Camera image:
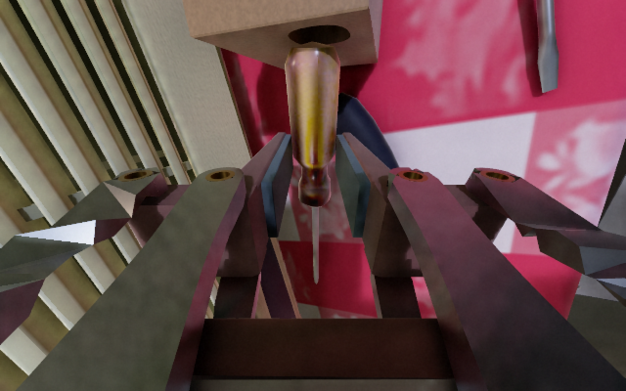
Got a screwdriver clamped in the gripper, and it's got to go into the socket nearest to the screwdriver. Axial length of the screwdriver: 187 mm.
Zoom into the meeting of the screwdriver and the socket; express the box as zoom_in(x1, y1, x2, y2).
zoom_in(210, 0, 450, 240)
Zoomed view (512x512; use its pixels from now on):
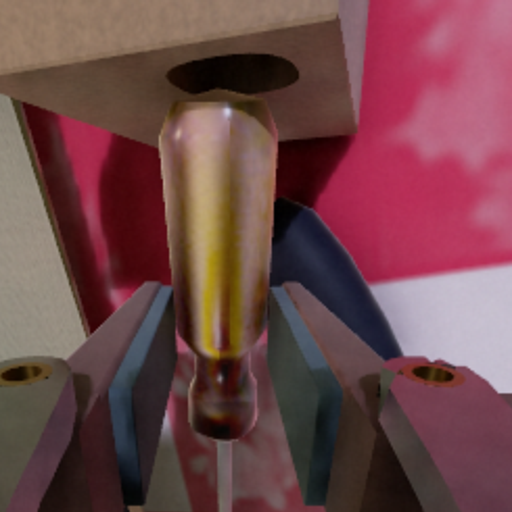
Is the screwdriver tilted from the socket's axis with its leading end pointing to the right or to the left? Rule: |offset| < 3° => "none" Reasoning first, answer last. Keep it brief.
Leading end at [218, 88]
50 mm back along its center line: [222, 329]
If it were straight, that would be at [224, 345]
The difference has a component of 2.6 px to the left
At about 4.02 px/mm, that's 2.6 / 4.02 = 0.6 mm
Its rear end leans asin(0.6 / 50) = 1° that way, so its leading end points to the right
=> none
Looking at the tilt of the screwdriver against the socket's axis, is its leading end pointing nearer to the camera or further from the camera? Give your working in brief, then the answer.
If it were straight, the screwdriver would be seen about 76° from end-on
It's seen about 90° from end-on
Its rear end leans 90 - 76 = 14° further from the camera, so its leading end points nearer to the camera
=> nearer
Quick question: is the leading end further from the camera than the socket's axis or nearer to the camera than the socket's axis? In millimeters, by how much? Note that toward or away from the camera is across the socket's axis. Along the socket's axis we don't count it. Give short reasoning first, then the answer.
Leading end at [218, 88], socket at [233, 78]
Gap along the axis ≈ 1.1 mm
Pushed straight in, it lands at [218, 81]
Its miss has a component of 2.7 px further from the camera
Scale that way ≈ 1.67 px/mm
Offset = 2.7 / 1.67 = 1.6 mm
=> 1.6 mm further
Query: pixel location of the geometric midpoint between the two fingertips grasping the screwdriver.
[222, 326]
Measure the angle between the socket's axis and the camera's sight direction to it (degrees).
76
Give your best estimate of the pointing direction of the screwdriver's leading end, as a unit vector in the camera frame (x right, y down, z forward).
[-0.02, -0.79, -0.61]
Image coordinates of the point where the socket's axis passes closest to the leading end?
[233, 85]
